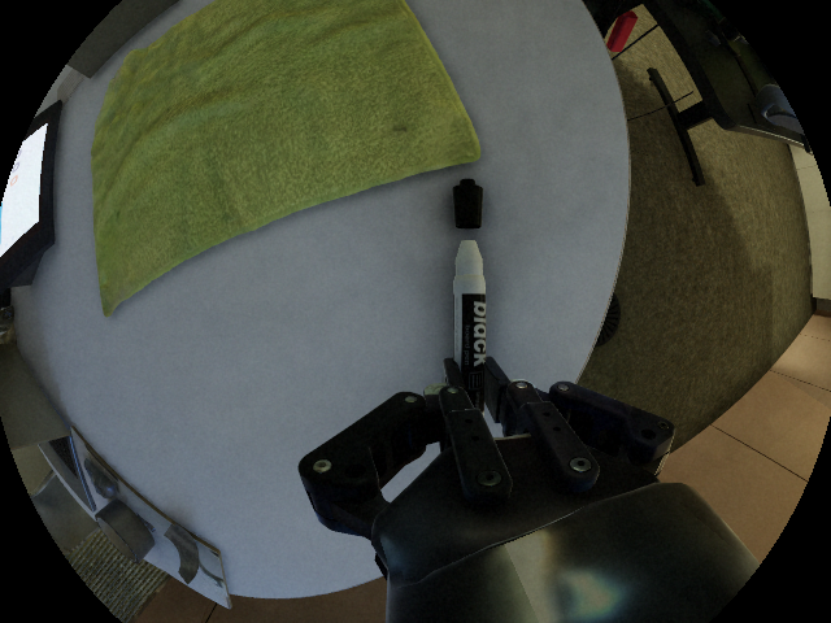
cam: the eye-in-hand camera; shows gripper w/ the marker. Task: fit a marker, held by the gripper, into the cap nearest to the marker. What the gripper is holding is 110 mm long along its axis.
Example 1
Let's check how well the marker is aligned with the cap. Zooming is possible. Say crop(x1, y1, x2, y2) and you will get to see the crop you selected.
crop(400, 190, 560, 350)
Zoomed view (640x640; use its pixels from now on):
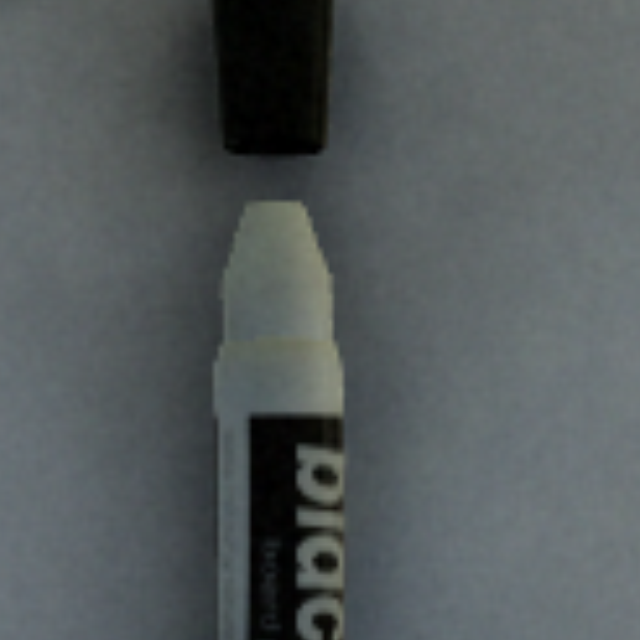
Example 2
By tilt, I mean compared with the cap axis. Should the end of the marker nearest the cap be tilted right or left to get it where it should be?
right
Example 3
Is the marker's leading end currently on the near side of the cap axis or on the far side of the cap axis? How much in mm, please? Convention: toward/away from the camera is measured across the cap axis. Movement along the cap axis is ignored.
Hard to tell from this view: somewhere between 17.0 mm to the near side and 1.0 mm to the far side. A closer look or another angle would help.
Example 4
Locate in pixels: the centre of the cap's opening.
[273, 147]
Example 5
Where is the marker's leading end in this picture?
[274, 207]
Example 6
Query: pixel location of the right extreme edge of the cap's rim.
[325, 147]
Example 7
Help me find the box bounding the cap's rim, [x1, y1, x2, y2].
[221, 137, 324, 155]
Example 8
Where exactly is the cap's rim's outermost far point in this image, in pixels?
[273, 155]
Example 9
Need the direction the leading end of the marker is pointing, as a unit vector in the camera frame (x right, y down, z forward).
[-0.01, -1.00, -0.02]
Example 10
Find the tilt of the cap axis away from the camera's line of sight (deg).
80.0°
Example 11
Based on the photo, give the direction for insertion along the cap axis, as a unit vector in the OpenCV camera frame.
[0.01, -0.99, -0.11]
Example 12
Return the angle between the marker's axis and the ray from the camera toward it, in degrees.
78.0°
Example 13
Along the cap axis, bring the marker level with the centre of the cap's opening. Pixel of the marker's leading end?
[273, 137]
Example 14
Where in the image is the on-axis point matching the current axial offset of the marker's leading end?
[273, 214]
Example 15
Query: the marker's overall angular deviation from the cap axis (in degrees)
5.3°
